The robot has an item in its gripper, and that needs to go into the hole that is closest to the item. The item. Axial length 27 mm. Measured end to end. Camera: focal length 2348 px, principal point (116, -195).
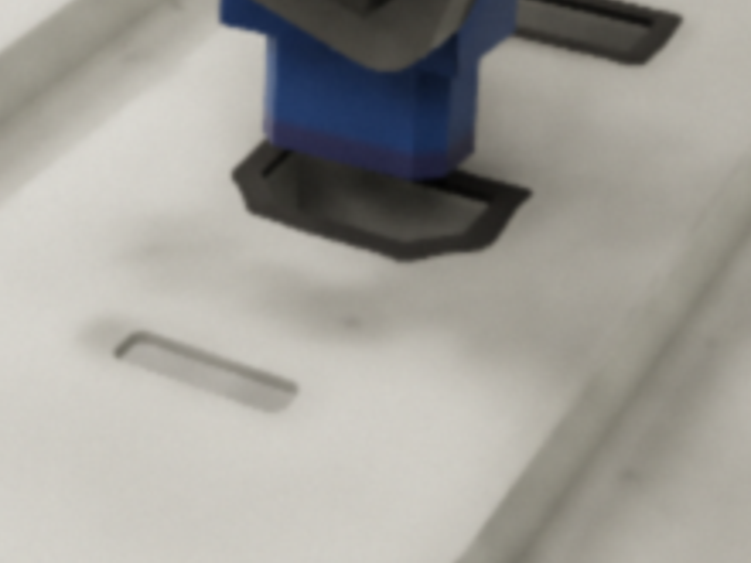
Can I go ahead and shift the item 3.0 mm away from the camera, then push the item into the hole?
No. That move goes the wrong way. Swing the item's rear end 7° toward the camera, pivoting on its lower end. Shift the item 3.0 mm toward the camera. Then guide it straight in.

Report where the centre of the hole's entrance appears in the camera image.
(364, 193)

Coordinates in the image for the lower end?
(362, 146)

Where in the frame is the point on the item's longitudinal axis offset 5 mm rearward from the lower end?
(364, 89)

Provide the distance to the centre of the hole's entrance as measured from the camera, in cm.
19.6 cm

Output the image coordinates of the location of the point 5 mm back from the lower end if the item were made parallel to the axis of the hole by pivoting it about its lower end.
(363, 92)

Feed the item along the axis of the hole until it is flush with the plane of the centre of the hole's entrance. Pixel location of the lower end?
(361, 174)
